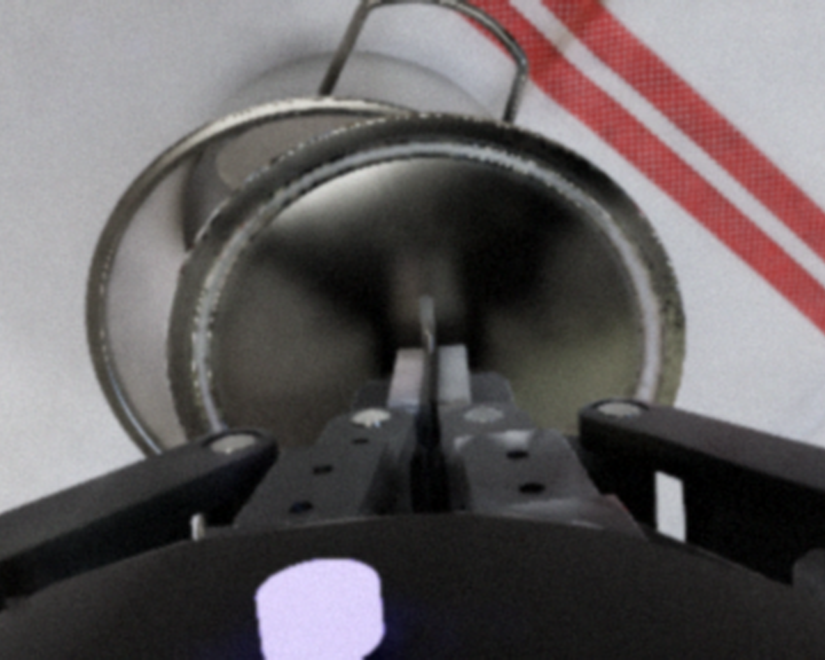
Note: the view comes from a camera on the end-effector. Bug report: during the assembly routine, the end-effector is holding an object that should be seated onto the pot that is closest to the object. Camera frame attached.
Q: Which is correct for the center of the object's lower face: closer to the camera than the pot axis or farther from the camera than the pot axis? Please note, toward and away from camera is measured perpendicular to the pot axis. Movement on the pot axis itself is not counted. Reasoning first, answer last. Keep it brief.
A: Leading end at (431, 365), pot at (341, 345)
Gap along the axis ≈ 1.6 mm
Pushed straight on, it lands at (430, 361)
Its miss has a component of 12.1 px farther from the camera
Scale that way ≈ 4.49 px/mm
Offset = 12.1 / 4.49 = 2.7 mm
=> Farther
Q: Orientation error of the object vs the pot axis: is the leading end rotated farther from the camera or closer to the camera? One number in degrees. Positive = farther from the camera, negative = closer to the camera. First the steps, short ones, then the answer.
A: Leading end at (431, 365)
10 mm back along its center line: (433, 390)
If it were straight, that would be at (432, 390)
The difference has a component of 0.7 px closer to the camera
At about 4.64 px/mm, that's 0.7 / 4.64 = 0.2 mm
Its back end leans asin(0.2 / 10) = 1° that way, so its leading end points farther from the camera
=> 1
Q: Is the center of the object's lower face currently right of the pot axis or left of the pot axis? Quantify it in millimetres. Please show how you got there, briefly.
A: Leading end at (431, 365), pot at (341, 345)
Gap along the axis ≈ 1.6 mm
Pushed straight on, it lands at (430, 361)
Its miss has a component of 89.7 px right
Scale that way ≈ 5.11 px/mm
Offset = 89.7 / 5.11 = 17.6 mm
=> Right, 17.6 mm
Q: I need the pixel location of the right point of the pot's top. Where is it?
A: (585, 354)
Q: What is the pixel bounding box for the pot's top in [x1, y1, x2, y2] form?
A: [84, 94, 586, 540]
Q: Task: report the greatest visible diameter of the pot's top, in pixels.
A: 504 px
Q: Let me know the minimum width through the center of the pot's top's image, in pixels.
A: 443 px
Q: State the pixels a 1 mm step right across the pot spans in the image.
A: 5.2
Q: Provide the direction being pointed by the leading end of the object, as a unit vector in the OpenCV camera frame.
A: [-0.09, -0.43, 0.90]
